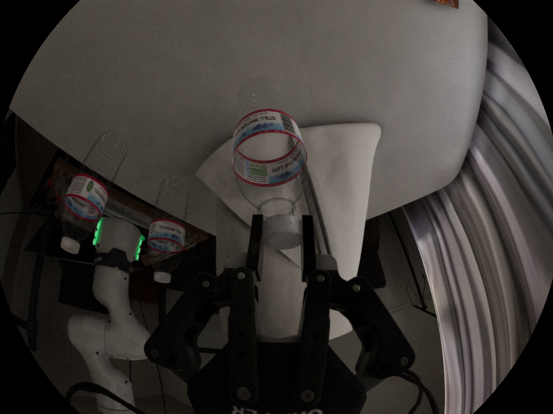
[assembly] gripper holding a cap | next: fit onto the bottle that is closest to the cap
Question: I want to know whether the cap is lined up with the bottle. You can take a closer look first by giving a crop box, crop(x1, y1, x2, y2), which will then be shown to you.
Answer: crop(240, 170, 340, 270)
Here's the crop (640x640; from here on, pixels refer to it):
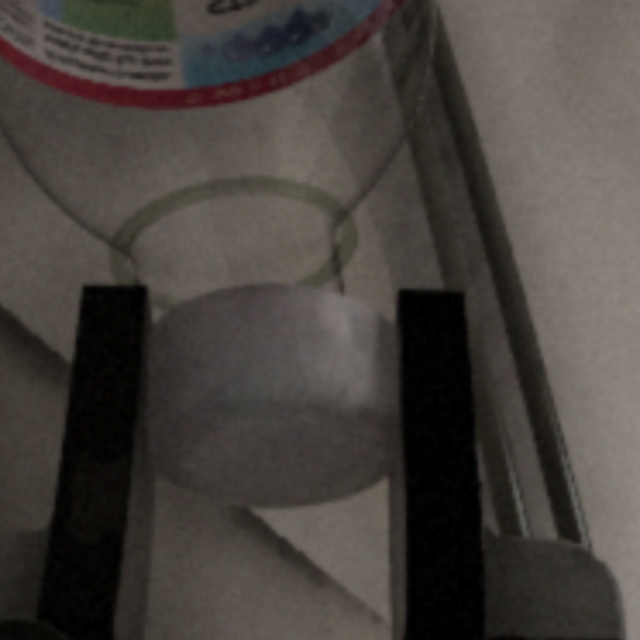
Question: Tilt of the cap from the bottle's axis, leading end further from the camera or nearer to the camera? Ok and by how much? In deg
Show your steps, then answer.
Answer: Leading end at [273, 357]
10 mm back along its center line: [272, 441]
If it were straight, that would be at [286, 444]
The difference has a component of 3.6 px nearer to the camera
At about 3.75 px/mm, that's 3.6 / 3.75 = 1.0 mm
Its tail end leans asin(1.0 / 10) = 6° that way, so its leading end points further from the camera
Answer: 6° further
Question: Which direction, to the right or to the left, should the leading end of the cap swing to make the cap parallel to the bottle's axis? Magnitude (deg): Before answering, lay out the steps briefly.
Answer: Leading end at [273, 357]
10 mm back along its center line: [272, 441]
If it were straight, that would be at [286, 444]
The difference has a component of 13.4 px to the left
At about 9.79 px/mm, that's 13.4 / 9.79 = 1.4 mm
Its tail end leans asin(1.4 / 10) = 8° that way, so its leading end points to the right
Answer: 8° left
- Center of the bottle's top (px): [245, 336]
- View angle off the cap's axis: 58°
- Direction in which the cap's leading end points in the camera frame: [0.03, -0.80, 0.61]
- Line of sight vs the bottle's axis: 62°
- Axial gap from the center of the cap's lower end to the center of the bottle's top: 2.6 mm
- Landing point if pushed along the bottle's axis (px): [270, 336]
